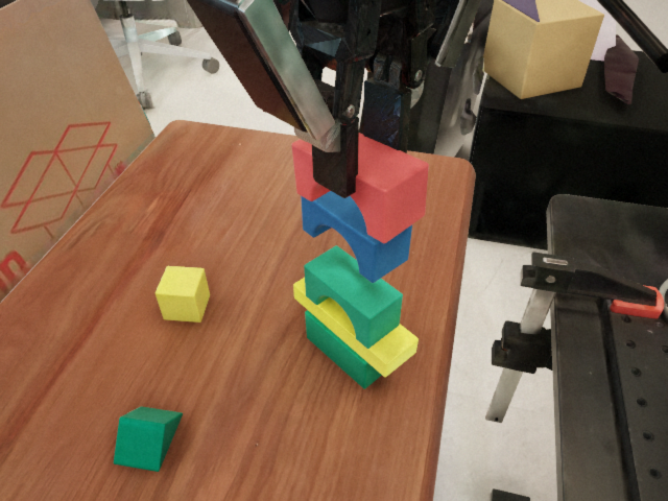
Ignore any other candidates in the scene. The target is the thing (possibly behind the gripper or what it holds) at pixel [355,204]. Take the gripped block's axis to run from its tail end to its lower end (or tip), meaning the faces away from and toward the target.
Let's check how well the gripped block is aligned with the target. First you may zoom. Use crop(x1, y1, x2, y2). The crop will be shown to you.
crop(230, 110, 500, 380)
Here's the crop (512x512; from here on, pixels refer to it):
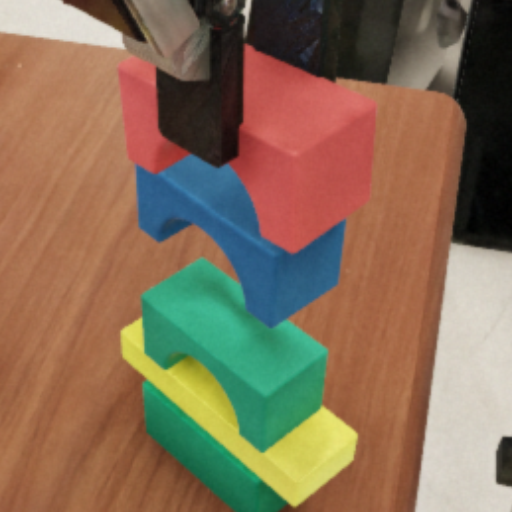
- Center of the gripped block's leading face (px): (244, 180)
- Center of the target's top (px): (237, 179)
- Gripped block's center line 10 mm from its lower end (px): (243, 148)
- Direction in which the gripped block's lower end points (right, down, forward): [0.04, 0.76, 0.65]
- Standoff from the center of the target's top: 0.018 m
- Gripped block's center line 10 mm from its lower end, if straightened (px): (245, 149)
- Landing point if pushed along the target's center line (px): (242, 231)
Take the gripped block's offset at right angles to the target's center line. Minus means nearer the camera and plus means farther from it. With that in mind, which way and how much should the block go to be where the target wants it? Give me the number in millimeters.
+23 mm
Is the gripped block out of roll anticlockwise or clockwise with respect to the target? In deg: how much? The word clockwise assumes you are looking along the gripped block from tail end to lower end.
2.8° anticlockwise
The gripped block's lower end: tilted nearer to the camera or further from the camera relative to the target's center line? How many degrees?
2.4° nearer
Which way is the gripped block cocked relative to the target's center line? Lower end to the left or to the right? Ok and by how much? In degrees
2.5° right
